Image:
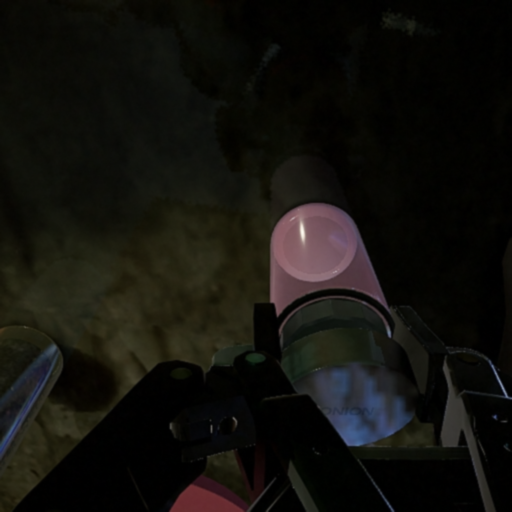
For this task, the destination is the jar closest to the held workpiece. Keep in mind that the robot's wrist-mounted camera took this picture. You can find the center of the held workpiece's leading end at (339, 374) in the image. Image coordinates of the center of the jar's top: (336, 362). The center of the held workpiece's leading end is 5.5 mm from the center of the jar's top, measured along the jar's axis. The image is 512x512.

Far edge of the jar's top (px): (344, 405)
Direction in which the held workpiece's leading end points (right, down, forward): [-0.02, -0.63, 0.78]
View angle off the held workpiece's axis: 54 degrees
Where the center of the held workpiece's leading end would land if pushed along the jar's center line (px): (336, 363)
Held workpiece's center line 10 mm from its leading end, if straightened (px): (343, 397)
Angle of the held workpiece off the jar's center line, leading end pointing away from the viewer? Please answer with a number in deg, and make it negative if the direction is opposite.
-12
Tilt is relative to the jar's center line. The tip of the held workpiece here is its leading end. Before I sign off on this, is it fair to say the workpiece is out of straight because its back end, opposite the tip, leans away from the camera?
Yes
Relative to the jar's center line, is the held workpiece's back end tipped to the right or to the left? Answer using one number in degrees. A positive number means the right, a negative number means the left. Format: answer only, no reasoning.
0
